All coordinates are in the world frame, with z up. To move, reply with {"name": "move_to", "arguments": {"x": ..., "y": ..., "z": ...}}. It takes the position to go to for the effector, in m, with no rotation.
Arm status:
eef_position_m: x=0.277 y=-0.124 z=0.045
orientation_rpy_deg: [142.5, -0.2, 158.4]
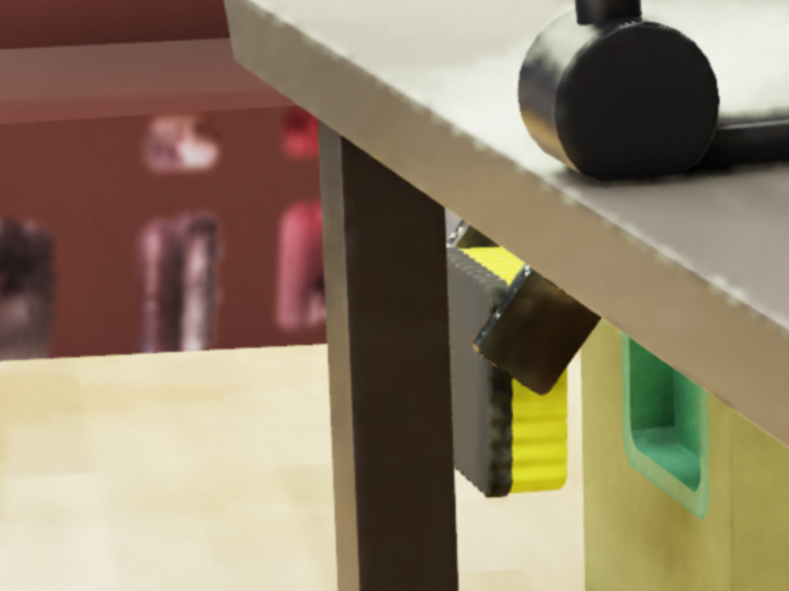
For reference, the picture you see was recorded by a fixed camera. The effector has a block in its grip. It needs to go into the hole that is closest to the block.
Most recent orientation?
[142.5, -0.2, 158.4]
